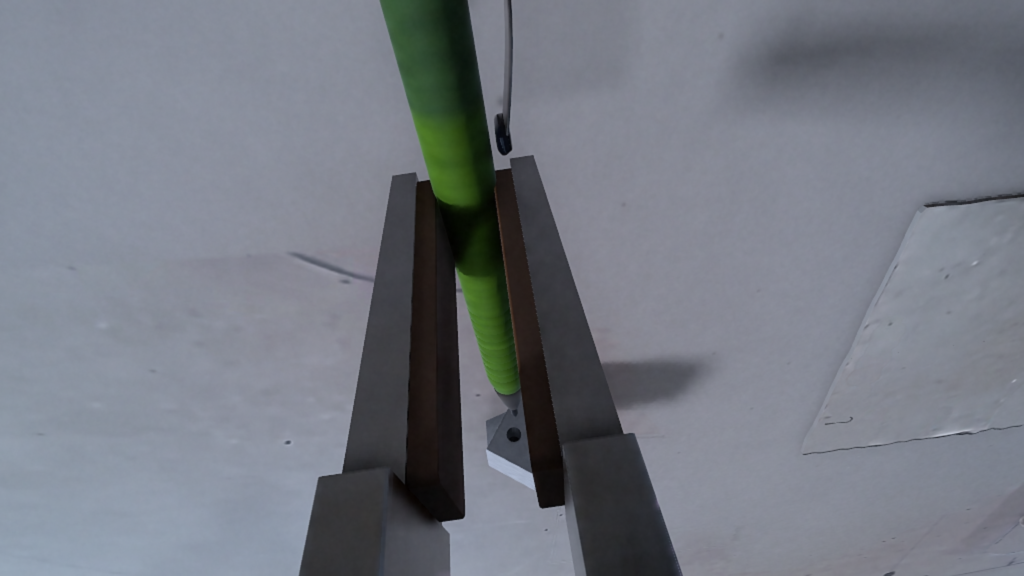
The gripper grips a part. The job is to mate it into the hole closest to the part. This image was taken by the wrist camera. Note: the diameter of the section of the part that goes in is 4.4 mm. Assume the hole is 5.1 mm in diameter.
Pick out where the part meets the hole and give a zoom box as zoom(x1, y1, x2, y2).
zoom(450, 370, 570, 490)
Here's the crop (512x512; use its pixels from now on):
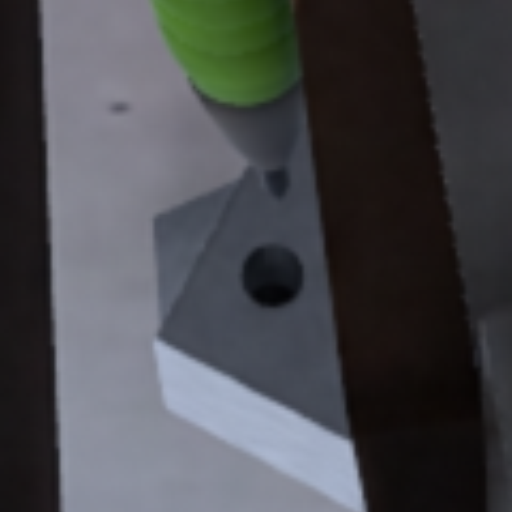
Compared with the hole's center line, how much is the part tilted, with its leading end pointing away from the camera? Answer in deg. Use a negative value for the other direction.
-4
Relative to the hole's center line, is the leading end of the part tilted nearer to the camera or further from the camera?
nearer
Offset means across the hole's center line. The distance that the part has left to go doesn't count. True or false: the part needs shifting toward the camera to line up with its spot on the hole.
False
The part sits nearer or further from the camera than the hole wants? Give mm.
Nearer, 2.4 mm.
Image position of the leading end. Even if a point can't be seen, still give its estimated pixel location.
x=280, y=198
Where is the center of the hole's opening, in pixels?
x=272, y=275
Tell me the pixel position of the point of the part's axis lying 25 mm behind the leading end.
x=244, y=27
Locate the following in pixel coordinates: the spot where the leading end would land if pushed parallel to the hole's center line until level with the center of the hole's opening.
x=280, y=305
